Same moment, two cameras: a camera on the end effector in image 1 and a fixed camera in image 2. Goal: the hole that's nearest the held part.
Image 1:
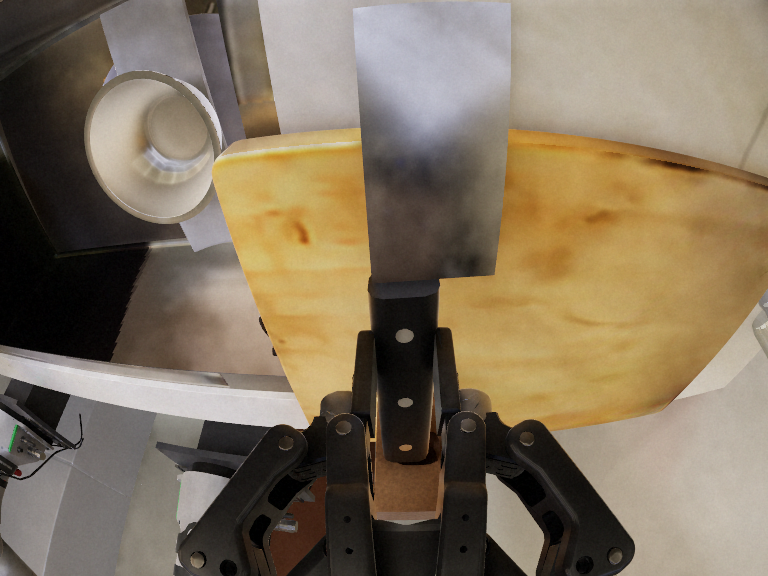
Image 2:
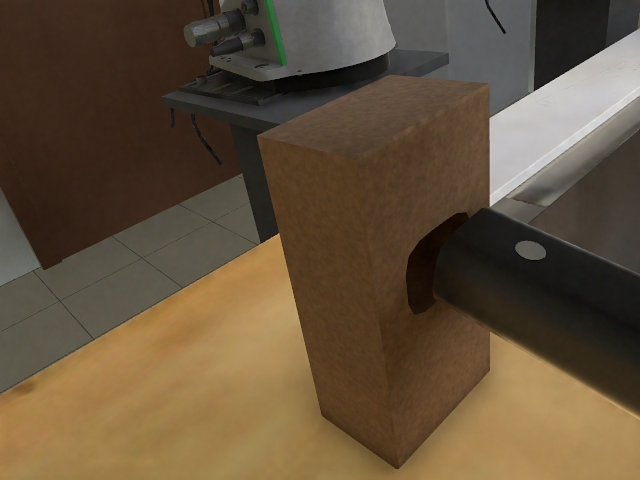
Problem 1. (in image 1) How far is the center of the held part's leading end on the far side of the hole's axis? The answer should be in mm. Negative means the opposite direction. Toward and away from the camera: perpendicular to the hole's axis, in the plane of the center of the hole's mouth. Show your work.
Image 1: leading end at [405, 447], hole at [416, 447]
Image 2: leading end at [459, 251], hole at [440, 262]
Let g be the gap along the axis, d the offset away from image 1's camera, and s the offset to the right in image 1
s ≈ -6.2 mm
In image 1 it looks -0.3 mm out along the axis: 0.35 g + 0.94 d + 0.04 s = -0.3
In image 2 it looks 3.5 mm out along the axis: 0.87 g + 0.31 d - 0.39 s = 3.5
Solving: g = 1.5 mm, d = -0.6 mm
Answer: -0.6

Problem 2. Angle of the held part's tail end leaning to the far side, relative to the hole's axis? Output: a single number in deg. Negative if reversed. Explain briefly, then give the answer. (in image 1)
If it were straight, the held part would be seen about 20° from end-on
It's seen about 30° from end-on
Its tail end leans 30 - 20 = 10° to the far side, so its leading end points to the near side
Answer: 10

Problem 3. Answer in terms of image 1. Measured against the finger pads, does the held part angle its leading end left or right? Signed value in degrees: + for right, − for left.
1
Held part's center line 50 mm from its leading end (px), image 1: [404, 396]
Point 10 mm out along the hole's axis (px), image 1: [416, 441]
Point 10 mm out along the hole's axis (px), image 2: [474, 274]
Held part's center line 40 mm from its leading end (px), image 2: [614, 329]
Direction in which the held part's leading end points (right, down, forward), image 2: [-0.70, -0.42, 0.57]
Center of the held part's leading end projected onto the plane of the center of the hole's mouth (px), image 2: [454, 249]
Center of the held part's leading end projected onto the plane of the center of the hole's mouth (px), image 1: [405, 448]

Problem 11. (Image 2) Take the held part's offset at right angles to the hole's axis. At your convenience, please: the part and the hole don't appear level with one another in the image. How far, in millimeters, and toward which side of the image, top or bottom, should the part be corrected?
Toward the bottom, 4.3 mm

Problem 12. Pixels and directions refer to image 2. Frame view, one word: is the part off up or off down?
up
